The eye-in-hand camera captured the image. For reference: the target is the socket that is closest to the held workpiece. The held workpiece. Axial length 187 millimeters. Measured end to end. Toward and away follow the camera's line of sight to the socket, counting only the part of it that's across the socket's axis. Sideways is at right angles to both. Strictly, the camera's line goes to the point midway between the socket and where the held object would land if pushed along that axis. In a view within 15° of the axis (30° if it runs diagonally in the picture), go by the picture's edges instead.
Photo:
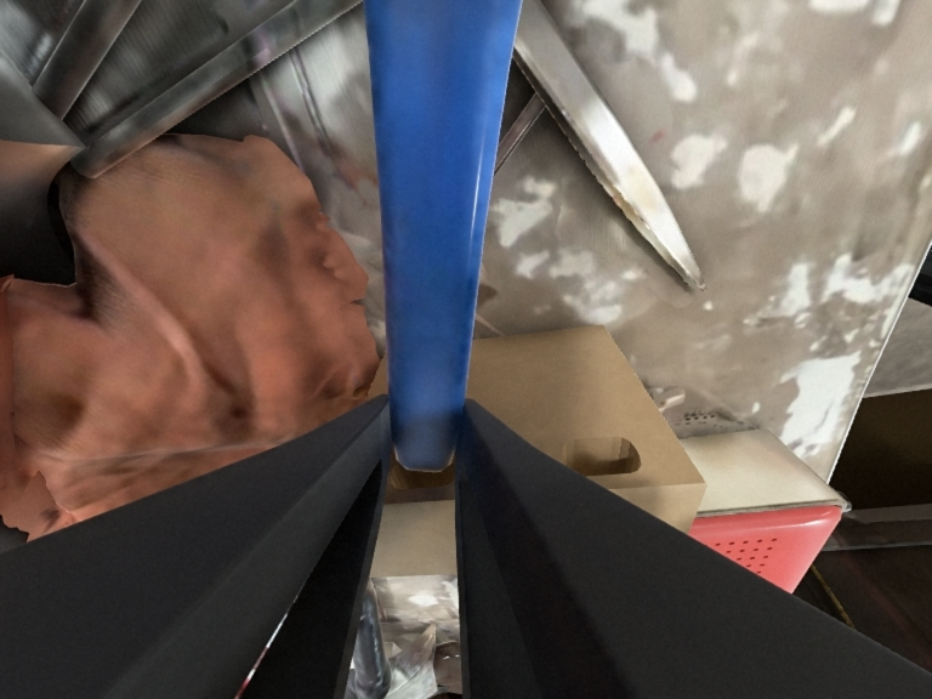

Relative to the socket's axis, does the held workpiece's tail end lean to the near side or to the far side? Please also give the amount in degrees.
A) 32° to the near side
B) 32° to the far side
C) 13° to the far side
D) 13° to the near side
D
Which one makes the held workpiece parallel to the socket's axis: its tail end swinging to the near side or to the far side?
Far side
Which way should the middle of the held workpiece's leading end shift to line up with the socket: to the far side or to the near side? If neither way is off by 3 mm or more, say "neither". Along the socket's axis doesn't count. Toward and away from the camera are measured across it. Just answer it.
neither
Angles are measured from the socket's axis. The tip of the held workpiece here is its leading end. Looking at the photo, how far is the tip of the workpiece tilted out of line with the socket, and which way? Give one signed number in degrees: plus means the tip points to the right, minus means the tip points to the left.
-11°
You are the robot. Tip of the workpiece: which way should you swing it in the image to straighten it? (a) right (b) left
a
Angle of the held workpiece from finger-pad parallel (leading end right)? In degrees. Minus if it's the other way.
0
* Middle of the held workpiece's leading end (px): [424, 463]
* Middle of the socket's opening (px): [424, 469]
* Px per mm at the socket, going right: 3.8
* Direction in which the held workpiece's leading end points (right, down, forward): [-0.11, 0.75, 0.65]
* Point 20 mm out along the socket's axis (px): [405, 416]
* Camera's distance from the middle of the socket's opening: 9.5 cm
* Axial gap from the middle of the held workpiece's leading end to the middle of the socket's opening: 3 mm
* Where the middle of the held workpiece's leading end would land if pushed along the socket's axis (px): [426, 469]
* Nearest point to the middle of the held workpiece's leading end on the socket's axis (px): [422, 462]
